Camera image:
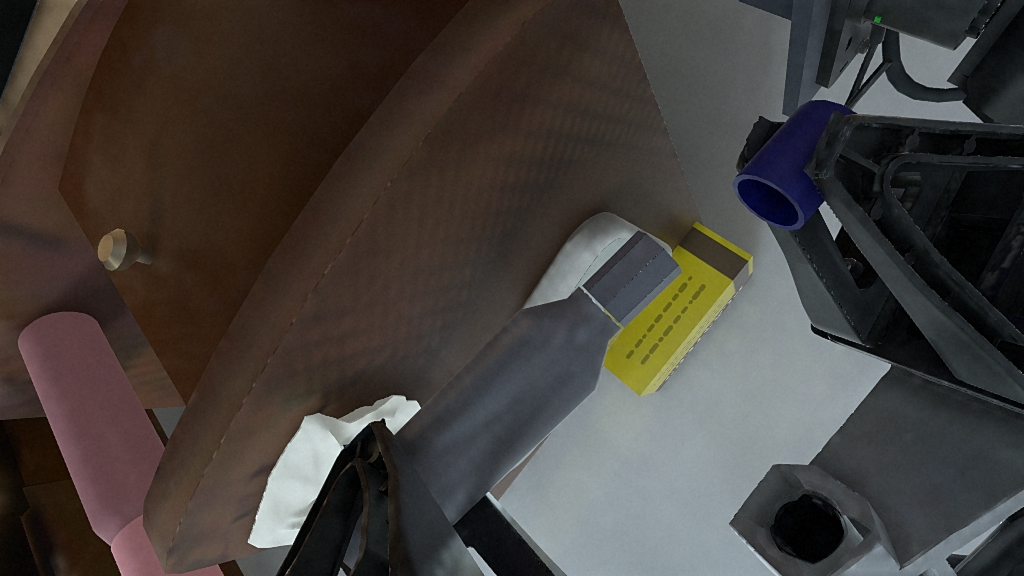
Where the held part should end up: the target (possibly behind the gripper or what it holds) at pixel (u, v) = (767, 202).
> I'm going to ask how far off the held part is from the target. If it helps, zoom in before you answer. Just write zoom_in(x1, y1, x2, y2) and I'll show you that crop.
zoom_in(450, 10, 860, 420)
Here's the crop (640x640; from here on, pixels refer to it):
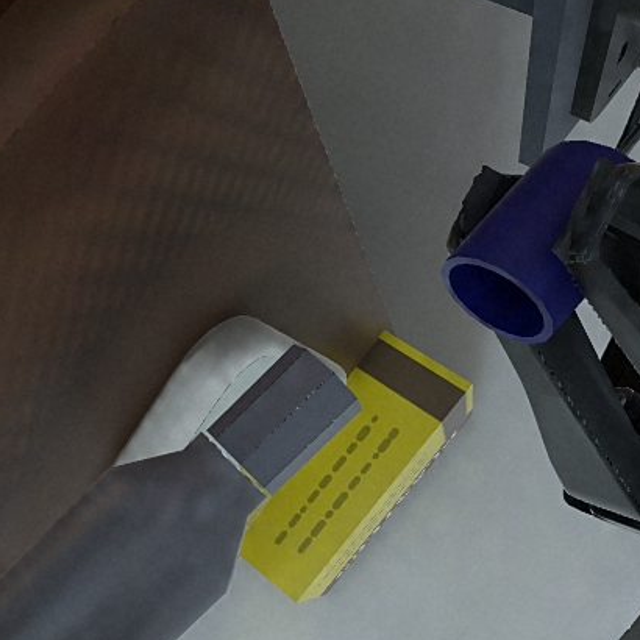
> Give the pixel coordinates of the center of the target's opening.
(494, 300)
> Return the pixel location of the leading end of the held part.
(327, 376)
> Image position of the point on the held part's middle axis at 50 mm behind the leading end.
(91, 606)
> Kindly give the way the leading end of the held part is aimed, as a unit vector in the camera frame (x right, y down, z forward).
[0.70, -0.71, -0.11]
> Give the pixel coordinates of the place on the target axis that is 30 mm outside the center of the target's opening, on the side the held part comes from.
(353, 454)
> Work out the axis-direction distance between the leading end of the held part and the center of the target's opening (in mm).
24 mm
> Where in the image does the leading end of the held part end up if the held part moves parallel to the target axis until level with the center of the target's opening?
(435, 259)
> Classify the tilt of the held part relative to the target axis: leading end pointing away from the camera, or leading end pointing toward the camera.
toward
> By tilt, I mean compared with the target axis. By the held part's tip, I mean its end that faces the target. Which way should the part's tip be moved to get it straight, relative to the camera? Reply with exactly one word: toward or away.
away
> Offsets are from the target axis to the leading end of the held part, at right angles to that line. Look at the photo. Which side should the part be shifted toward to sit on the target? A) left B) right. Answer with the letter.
B
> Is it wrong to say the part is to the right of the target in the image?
Yes
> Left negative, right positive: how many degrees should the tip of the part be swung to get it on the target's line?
-3.5°
